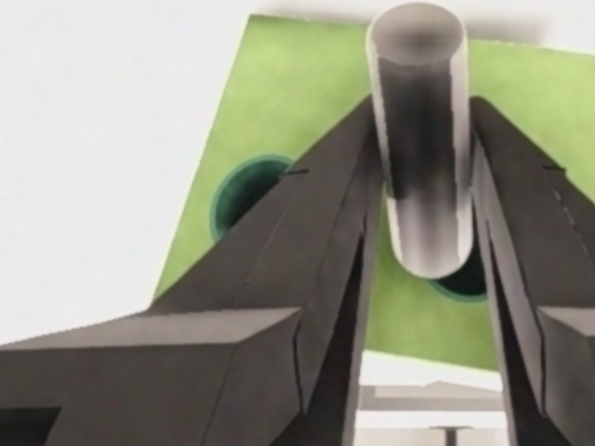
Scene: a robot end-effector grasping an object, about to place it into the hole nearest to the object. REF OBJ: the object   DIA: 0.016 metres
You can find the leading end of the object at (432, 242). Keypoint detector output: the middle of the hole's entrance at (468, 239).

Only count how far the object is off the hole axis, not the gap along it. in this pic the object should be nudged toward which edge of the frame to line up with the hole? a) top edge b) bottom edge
a
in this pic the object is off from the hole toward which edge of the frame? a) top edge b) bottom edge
b
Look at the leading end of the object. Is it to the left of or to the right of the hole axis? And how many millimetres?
Left, 7.7 mm
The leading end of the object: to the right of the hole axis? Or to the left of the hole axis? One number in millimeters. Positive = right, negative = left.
-7.7
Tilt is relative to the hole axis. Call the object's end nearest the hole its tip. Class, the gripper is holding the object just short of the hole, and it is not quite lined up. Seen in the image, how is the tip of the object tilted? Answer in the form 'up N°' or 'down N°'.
down 19.1°
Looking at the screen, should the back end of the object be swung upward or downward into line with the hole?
downward
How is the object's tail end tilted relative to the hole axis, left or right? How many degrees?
Left, 1.6 degrees
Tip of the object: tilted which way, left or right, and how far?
1.6° to the right
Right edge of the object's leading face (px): (471, 242)
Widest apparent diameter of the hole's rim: 109 px
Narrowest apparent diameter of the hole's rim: 100 px
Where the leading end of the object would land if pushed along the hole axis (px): (433, 249)
